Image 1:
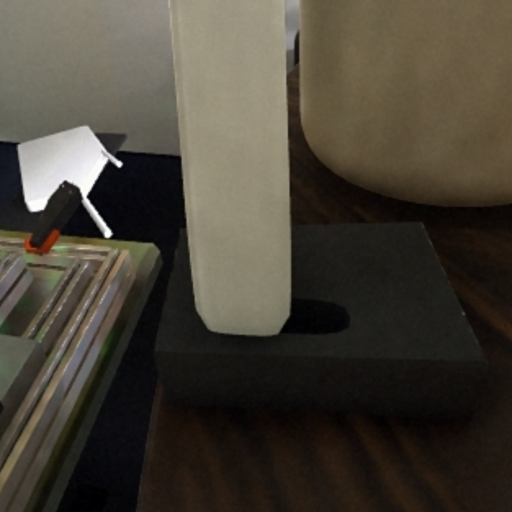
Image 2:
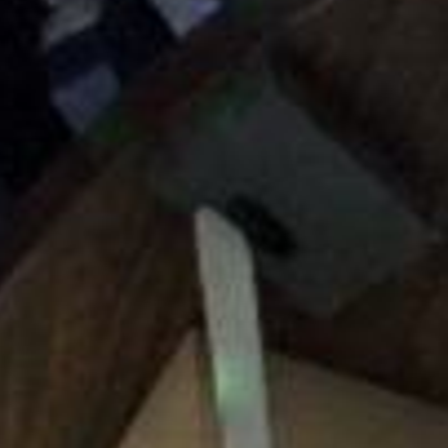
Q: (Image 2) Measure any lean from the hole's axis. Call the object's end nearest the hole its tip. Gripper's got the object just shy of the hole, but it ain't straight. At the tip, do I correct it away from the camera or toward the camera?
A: Away
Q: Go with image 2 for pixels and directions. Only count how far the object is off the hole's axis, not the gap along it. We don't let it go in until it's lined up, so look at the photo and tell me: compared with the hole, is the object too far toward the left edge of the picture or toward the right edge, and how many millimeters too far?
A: Toward the left edge, 7.7 mm
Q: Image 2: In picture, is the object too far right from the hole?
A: No
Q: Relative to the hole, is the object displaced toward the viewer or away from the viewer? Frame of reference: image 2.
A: Toward the viewer
